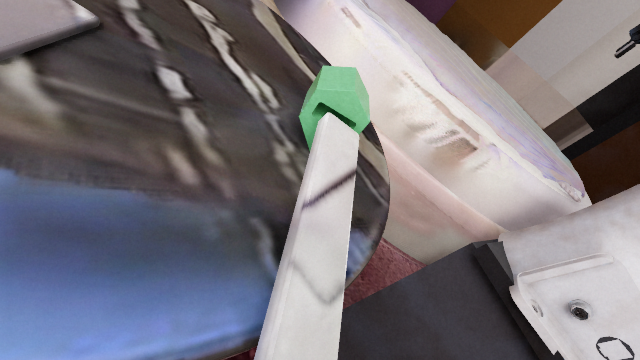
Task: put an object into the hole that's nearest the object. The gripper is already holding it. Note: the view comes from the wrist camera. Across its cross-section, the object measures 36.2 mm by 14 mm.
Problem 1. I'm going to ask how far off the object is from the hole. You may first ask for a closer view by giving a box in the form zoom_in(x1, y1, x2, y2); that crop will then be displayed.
zoom_in(270, 70, 490, 290)
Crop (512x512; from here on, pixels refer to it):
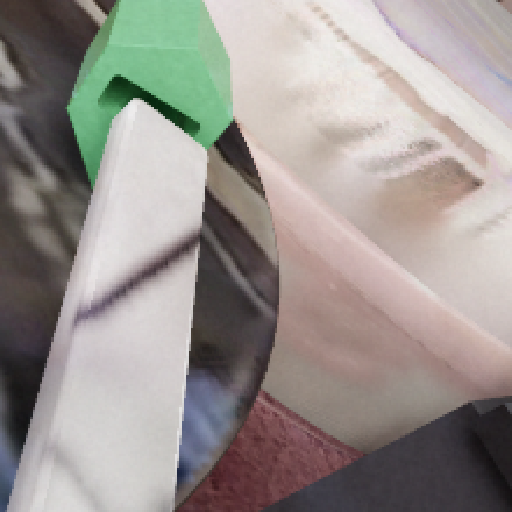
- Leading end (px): (161, 132)
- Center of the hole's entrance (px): (149, 115)
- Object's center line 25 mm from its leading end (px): (153, 177)
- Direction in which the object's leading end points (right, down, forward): [0.16, -0.73, 0.67]
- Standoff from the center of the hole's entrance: 4 mm
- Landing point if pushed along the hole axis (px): (162, 126)
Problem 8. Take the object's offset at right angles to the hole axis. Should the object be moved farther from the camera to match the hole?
No
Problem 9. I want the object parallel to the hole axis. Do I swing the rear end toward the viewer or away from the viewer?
Toward
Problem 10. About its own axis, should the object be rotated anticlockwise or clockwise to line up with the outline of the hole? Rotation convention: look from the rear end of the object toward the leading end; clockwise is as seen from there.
Anticlockwise
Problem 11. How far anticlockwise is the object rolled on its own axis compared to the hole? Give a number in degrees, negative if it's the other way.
-8
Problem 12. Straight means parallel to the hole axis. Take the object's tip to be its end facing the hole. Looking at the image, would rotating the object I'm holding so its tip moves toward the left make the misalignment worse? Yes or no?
No
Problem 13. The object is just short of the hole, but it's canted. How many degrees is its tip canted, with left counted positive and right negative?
-2°
